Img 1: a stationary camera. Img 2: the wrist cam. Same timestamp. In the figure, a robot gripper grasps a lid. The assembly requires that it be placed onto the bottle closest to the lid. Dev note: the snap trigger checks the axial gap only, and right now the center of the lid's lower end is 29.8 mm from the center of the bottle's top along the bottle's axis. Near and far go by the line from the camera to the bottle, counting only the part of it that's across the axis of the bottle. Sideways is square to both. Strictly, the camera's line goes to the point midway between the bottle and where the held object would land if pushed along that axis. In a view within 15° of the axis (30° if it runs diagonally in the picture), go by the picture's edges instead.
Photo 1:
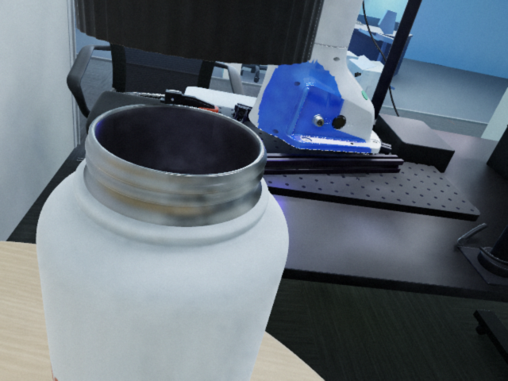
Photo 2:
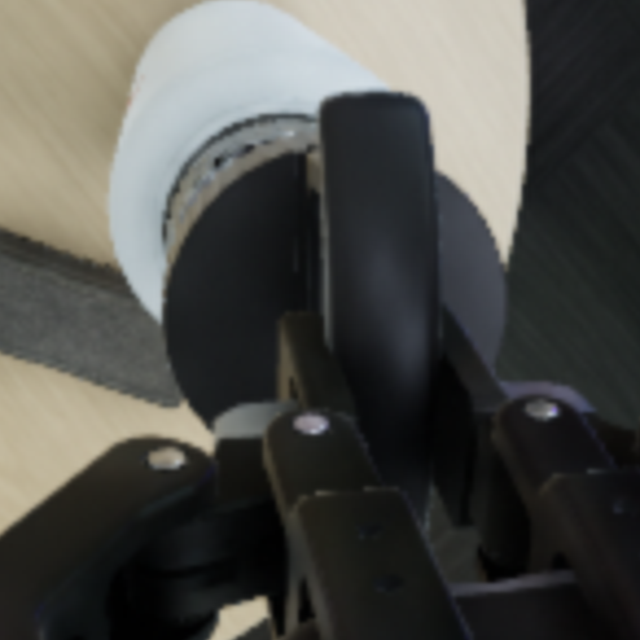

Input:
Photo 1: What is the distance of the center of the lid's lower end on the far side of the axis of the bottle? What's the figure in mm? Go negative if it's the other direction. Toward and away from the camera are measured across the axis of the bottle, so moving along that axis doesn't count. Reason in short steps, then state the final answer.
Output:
Photo 1: leading end at (199, 40), bottle at (181, 133)
Photo 2: leading end at (324, 289), bottle at (289, 250)
Let g be the gap along the axis, d the offset away from photo 1's camera, and s the offset to the right in photo 1
s ≈ 2.5 mm
In photo 1 it looks 28.6 mm out along the axis: 0.92 g + 0.4 d = 28.6
In photo 2 it looks 4.1 mm across the axis (right is positive): 0.9 d + 0.44 s = 4.1
Solving: g = 29.6 mm, d = 3.3 mm
Answer: +3.3

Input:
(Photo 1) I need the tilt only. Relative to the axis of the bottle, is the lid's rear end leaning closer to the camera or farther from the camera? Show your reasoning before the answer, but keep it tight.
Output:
If it were straight, the lid would be seen about 80° from end-on
It's seen about 83° from end-on
Its rear end leans 83 - 80 = 3° farther from the camera, so its leading end points closer to the camera
Answer: farther

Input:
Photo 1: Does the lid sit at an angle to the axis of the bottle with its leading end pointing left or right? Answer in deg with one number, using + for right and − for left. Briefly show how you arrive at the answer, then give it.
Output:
Leading end at (199, 40)
10 mm back along its center line: (202, 3)
If it were straight, that would be at (203, 4)
The difference has a component of 1.5 px left
At about 3.51 px/mm, that's 1.5 / 3.51 = 0.4 mm
Its rear end leans asin(0.4 / 10) = 2° that way, so its leading end points right
Answer: +2

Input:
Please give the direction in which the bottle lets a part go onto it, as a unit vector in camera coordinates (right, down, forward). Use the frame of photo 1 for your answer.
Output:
[-0.19, 0.85, 0.50]

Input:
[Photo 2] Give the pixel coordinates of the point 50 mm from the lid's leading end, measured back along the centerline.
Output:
(368, 373)

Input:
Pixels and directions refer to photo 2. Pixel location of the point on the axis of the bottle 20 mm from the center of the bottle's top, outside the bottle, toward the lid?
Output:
(299, 277)

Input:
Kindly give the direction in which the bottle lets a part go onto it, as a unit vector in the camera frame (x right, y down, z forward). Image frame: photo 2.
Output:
[0.05, -0.30, 0.95]

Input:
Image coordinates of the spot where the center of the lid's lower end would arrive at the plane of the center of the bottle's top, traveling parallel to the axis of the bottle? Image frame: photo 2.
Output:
(306, 246)

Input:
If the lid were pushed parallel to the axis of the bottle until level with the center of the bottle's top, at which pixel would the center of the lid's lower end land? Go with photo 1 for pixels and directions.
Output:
(189, 130)

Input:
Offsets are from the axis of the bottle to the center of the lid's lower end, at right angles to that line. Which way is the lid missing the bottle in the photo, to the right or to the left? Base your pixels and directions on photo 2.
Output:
It's missing it to the right.

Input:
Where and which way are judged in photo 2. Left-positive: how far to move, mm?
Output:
4.1 mm
